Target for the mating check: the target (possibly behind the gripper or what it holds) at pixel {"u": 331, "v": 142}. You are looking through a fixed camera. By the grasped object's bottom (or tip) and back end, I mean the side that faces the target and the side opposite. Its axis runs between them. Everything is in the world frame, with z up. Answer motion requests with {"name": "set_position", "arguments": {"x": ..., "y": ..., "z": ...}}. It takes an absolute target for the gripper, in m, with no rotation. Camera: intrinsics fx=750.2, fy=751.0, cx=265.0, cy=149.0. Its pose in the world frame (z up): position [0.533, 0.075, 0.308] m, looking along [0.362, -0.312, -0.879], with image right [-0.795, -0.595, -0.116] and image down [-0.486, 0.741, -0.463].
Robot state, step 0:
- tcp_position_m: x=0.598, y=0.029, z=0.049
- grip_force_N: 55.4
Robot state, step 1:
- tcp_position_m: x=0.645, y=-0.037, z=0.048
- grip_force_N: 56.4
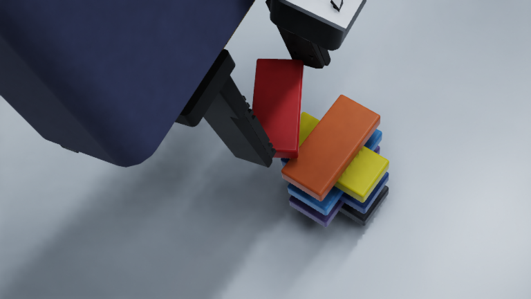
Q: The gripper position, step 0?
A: x=0.598, y=0.029, z=0.049
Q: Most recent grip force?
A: 56.4 N
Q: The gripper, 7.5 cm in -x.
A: {"name": "set_position", "arguments": {"x": 0.570, "y": -0.037, "z": 0.048}}
